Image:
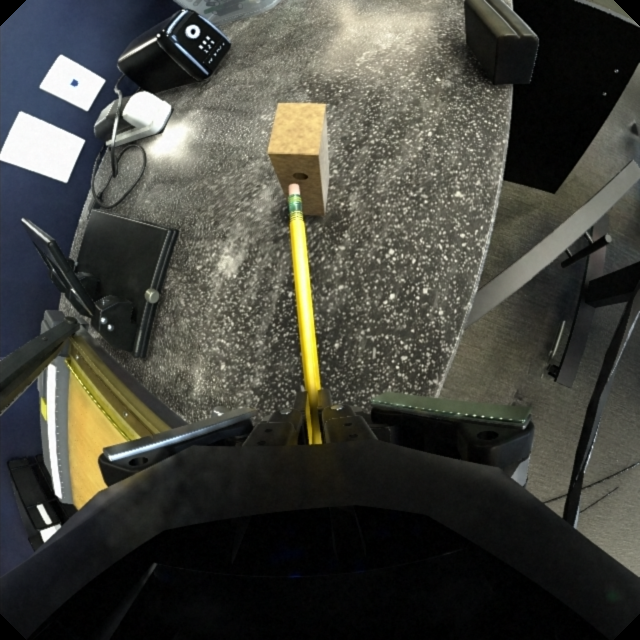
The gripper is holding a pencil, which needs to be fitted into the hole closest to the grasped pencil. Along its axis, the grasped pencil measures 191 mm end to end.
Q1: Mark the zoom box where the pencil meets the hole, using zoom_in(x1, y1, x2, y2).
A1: zoom_in(240, 150, 340, 250)
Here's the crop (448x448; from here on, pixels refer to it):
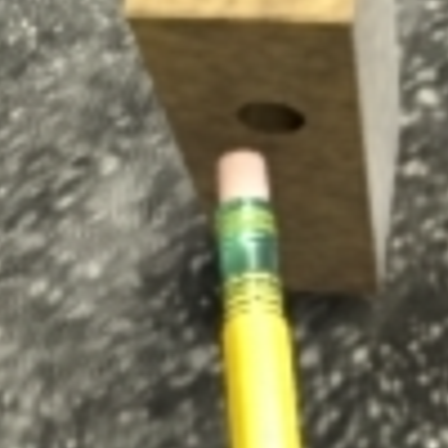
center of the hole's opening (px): (270, 117)
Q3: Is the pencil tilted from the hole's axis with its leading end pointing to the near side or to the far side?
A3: far side
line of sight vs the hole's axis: 63 degrees
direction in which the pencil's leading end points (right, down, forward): [-0.10, -0.99, 0.07]
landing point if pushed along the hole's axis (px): (246, 122)
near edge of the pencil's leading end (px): (241, 148)
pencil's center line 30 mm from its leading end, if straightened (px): (209, 375)
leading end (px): (240, 160)
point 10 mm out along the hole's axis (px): (260, 185)
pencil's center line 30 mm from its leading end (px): (258, 369)
